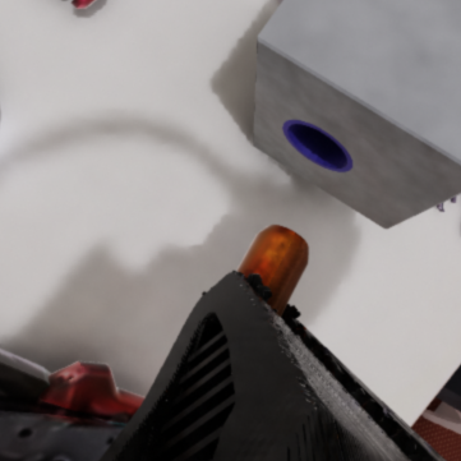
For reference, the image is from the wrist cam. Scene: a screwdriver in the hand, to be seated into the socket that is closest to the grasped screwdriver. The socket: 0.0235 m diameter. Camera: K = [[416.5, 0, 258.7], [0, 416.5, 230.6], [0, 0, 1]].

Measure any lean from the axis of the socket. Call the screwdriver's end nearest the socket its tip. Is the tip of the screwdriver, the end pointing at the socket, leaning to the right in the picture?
No

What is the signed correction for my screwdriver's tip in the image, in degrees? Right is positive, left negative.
4.1°

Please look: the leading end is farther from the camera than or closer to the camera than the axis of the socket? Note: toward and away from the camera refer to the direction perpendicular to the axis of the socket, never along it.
Closer

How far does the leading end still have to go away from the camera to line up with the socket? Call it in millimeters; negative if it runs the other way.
8.5

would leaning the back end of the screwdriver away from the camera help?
yes

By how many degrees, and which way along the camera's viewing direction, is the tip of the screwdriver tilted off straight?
13.6° away from the camera

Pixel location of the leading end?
[287, 238]

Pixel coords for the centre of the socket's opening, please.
[316, 147]

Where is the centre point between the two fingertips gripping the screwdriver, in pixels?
[243, 303]

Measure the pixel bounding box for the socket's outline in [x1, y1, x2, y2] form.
[287, 123, 347, 168]

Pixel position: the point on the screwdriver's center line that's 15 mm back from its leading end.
[264, 281]

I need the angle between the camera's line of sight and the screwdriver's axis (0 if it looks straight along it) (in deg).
67.1 degrees

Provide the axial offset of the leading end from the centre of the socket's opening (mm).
32.7 mm

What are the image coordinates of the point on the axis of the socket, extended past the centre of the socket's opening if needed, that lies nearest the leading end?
[263, 228]

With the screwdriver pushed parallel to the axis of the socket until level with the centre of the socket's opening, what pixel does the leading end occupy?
[343, 151]
